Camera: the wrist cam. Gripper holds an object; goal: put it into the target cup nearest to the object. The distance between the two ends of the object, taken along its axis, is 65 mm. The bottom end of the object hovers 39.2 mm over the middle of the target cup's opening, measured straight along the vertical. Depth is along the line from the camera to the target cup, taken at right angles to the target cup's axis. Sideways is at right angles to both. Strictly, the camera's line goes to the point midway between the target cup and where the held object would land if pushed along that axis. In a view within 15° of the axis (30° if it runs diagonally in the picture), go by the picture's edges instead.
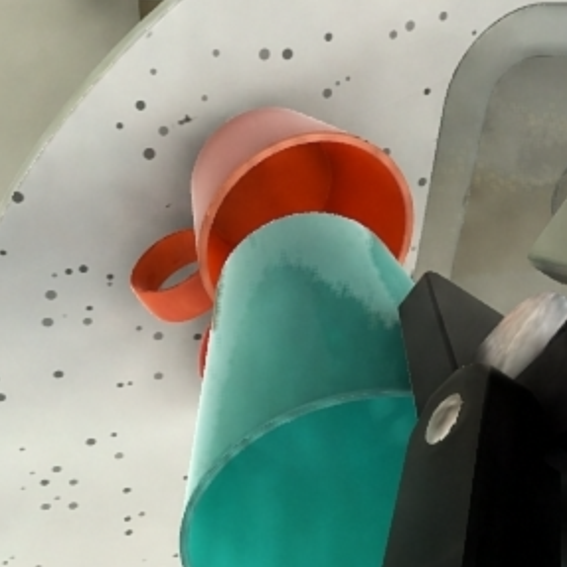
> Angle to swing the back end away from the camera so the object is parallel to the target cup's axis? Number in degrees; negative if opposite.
8.6
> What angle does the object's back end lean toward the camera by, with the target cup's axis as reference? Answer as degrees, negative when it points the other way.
8.6
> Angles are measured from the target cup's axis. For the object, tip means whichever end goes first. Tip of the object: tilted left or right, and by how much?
Right by 9.0°
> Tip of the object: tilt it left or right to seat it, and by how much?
Left by 9.0°
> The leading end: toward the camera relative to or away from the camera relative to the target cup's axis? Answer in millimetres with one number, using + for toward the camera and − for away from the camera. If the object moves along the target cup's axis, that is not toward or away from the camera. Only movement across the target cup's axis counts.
16.9
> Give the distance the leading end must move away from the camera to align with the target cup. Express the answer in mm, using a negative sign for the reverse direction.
16.9
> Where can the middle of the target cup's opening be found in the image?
(310, 245)
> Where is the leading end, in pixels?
(307, 296)
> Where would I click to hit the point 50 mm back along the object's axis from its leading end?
(349, 462)
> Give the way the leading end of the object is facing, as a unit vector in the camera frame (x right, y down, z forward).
[-0.11, -0.56, 0.82]
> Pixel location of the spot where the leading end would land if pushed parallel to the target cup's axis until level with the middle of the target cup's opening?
(254, 213)
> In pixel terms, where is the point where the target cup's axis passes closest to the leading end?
(370, 328)
